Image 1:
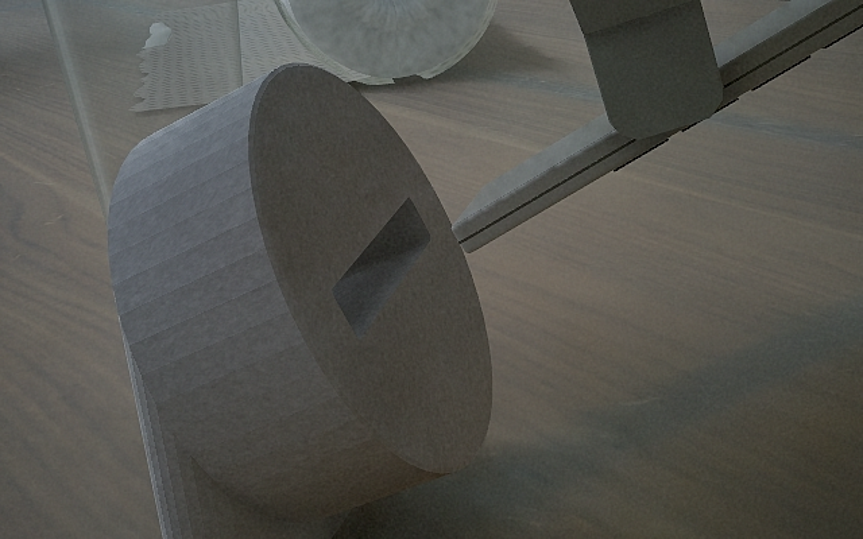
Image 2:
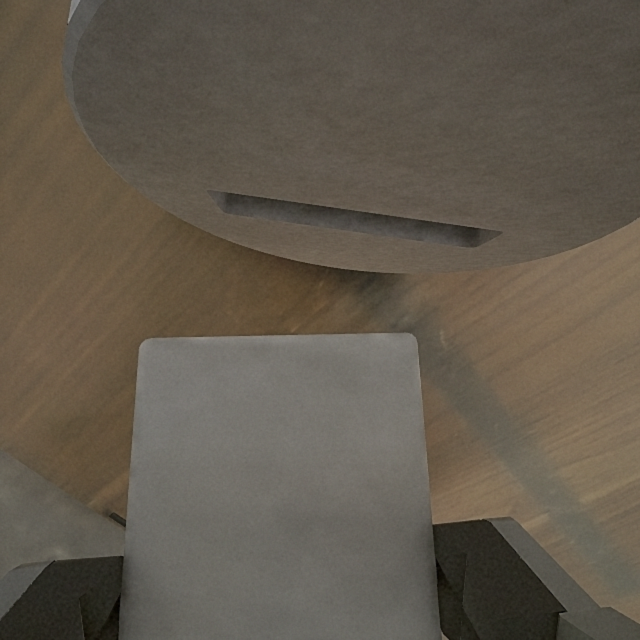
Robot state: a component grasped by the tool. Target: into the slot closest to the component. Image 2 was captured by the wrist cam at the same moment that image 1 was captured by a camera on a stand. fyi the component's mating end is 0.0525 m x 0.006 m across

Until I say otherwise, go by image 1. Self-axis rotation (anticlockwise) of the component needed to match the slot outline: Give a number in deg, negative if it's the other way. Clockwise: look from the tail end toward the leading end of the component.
+6
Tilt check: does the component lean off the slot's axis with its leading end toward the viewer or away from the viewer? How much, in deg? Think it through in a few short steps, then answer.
If it were straight, the component would be seen about 71° from end-on
It's seen about 78° from end-on
Its tail end leans 78 - 71 = 7° away from the viewer, so its leading end points toward the viewer
Final answer: toward, 7°
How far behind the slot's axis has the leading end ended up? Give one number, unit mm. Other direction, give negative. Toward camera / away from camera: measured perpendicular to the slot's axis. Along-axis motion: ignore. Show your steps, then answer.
Image 1: leading end at [471, 219], slot at [386, 261]
Image 2: leading end at [287, 332], slot at [352, 221]
Let g be the gap along the axis, d the offset away from image 1's camera, and s the offset downward in image 1
s ≈ -0.8 mm
In image 1 it looks 18.4 mm out along the axis: 0.91 g + 0.4 d = 18.4
In image 2 it looks -9.5 mm across the axis (right is positive): 0.96 d - 0.28 s = -9.5
Solving: g = 24.7 mm, d = -10.1 mm
Final answer: -10.1
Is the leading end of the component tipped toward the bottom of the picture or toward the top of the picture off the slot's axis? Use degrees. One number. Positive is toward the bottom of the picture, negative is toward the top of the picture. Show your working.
Leading end at [471, 219]
50 mm back along its center line: [701, 86]
If it were straight, that would be at [712, 113]
The difference has a component of 30.1 px toward the top of the picture
At about 5.5 px/mm, that's 30.1 / 5.5 = 5.5 mm
Its tail end leans asin(5.5 / 50) = 6° that way, so its leading end points toward the bottom of the picture
Final answer: +6
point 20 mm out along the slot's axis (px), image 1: [468, 225]
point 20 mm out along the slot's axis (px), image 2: [339, 316]
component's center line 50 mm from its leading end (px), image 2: [285, 617]
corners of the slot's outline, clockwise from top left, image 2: [204, 189], [506, 232], [474, 248], [223, 213]
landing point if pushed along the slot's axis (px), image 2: [305, 209]
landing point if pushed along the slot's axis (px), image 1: [366, 266]
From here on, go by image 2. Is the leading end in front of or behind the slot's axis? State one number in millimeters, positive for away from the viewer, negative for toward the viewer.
-2.9
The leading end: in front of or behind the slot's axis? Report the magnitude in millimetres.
in front, 2.9 mm
